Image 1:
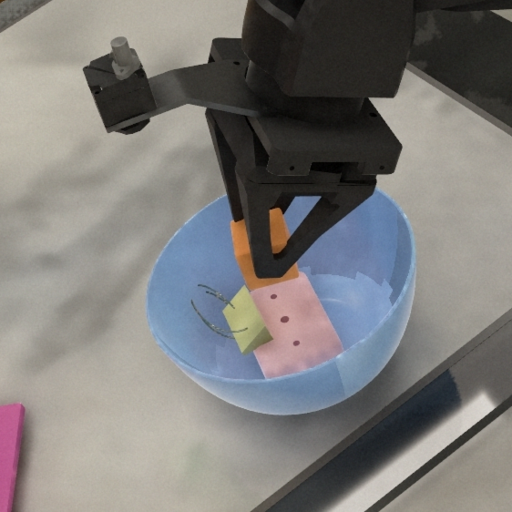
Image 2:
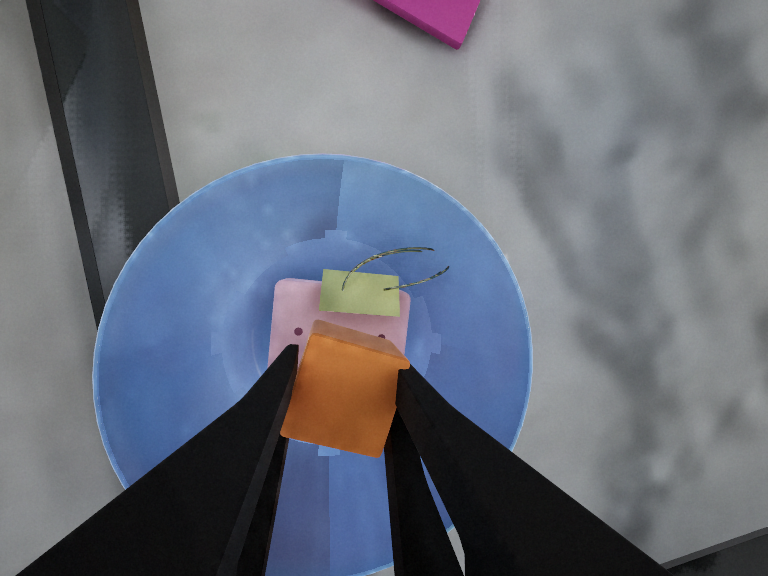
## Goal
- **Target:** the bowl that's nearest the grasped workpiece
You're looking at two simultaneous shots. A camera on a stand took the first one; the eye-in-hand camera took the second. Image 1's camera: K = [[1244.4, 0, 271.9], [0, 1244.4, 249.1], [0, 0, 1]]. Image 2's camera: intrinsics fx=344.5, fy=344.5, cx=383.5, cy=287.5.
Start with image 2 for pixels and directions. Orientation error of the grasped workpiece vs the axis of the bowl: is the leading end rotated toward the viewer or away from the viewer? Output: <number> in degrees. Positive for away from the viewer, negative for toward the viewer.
-1
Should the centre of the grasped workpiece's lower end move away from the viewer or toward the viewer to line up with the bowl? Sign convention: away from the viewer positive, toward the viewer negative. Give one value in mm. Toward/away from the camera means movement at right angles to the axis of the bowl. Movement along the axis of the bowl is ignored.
+2
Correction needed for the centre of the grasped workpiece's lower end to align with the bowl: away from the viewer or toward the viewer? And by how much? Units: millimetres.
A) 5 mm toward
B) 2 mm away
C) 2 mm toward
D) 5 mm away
B
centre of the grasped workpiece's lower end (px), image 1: [271, 266]
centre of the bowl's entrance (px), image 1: [277, 269]
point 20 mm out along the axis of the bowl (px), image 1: [266, 243]
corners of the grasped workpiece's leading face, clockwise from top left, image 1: [243, 255], [292, 242], [300, 278], [249, 292]
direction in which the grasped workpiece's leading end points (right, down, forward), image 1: [0.25, 0.67, 0.69]
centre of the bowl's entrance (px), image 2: [337, 372]
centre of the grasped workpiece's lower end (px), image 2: [341, 368]
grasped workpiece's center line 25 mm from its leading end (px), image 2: [346, 395]
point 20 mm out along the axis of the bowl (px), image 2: [340, 392]
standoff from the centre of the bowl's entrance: 2 mm
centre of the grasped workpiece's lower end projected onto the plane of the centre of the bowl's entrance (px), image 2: [341, 366]
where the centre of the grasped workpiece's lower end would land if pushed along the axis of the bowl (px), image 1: [272, 269]
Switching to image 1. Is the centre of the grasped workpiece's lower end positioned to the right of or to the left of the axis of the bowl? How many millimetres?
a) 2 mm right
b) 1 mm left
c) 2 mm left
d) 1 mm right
c
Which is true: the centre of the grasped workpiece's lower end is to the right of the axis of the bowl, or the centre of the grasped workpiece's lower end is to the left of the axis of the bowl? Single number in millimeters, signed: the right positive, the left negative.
-2
